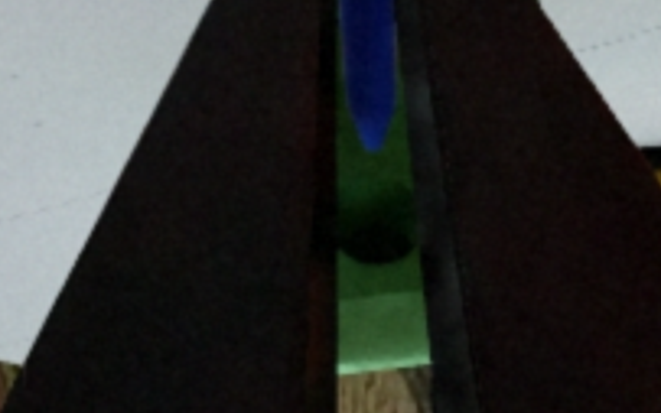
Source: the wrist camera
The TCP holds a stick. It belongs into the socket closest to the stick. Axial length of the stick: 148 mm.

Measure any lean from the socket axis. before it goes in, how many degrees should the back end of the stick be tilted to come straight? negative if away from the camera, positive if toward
+8°
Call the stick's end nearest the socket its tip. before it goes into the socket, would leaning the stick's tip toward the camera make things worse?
yes
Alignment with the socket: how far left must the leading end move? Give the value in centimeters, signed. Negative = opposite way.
-0.05
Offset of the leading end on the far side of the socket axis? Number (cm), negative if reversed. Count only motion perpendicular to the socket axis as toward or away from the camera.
0.84
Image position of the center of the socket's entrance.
(376, 220)
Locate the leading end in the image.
(373, 147)
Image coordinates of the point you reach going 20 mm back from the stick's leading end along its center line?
(370, 67)
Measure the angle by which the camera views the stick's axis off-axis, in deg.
27
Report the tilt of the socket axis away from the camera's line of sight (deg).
17
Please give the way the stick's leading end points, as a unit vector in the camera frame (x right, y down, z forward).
[0.06, 0.49, 0.87]
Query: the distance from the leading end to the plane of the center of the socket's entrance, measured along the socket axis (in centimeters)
0.36
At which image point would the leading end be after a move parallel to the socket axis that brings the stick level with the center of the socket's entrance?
(373, 156)
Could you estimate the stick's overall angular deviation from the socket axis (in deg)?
8
